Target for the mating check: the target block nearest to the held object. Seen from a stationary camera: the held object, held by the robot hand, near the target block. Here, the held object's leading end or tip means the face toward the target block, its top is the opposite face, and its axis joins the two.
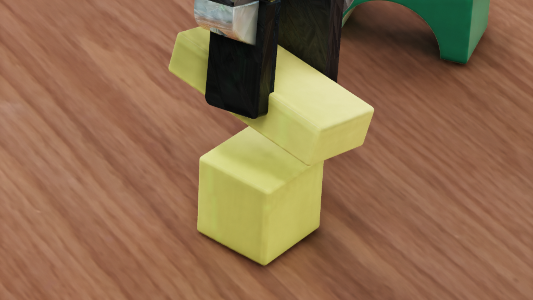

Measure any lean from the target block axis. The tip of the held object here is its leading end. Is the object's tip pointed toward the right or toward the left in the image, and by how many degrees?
Toward the left, 14°
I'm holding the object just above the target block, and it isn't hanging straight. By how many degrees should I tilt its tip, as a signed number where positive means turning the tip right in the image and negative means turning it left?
14°
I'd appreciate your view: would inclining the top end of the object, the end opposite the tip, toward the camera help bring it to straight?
Yes
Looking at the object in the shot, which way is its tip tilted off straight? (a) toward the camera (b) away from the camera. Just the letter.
a
